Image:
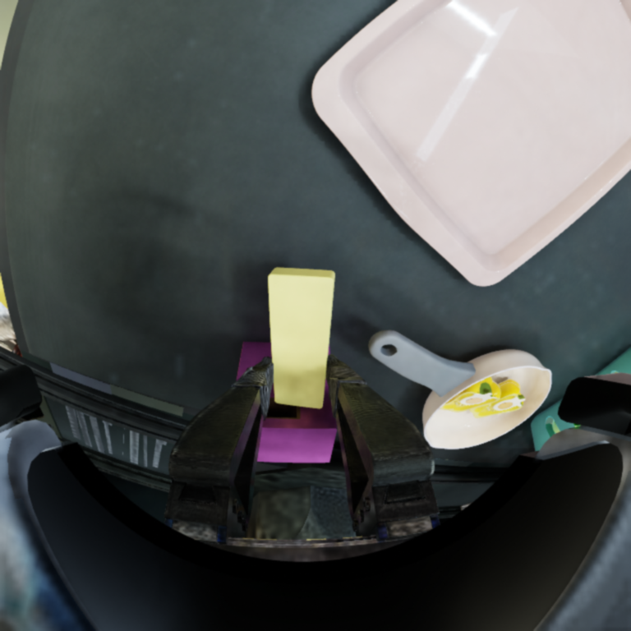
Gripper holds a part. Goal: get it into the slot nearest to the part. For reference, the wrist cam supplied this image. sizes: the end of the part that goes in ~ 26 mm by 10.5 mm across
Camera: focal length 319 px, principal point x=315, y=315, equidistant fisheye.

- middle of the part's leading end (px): x=299, y=400
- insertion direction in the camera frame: [-0.06, 0.77, 0.63]
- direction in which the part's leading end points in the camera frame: [-0.04, 0.85, 0.53]
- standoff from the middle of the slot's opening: 1.7 mm
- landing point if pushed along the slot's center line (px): x=299, y=402
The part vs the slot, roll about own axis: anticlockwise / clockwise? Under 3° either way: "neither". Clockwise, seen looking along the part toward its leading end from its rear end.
clockwise
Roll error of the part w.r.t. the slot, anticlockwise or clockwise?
clockwise
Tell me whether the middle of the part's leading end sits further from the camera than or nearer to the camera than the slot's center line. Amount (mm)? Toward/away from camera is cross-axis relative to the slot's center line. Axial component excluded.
3.5 mm further
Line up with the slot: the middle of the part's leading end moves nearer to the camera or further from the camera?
nearer
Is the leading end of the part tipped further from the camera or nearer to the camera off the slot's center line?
nearer
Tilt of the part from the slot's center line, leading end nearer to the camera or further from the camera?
nearer
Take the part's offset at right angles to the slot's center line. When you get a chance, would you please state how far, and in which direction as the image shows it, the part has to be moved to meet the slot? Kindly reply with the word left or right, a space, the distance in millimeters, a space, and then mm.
left 15.5 mm
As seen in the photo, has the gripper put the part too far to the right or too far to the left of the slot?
It has put it too far to the right.
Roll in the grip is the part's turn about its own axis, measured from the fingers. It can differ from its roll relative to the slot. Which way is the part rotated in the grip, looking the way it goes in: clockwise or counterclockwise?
clockwise
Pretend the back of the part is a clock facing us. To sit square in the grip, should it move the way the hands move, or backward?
It should move backward, 10°.
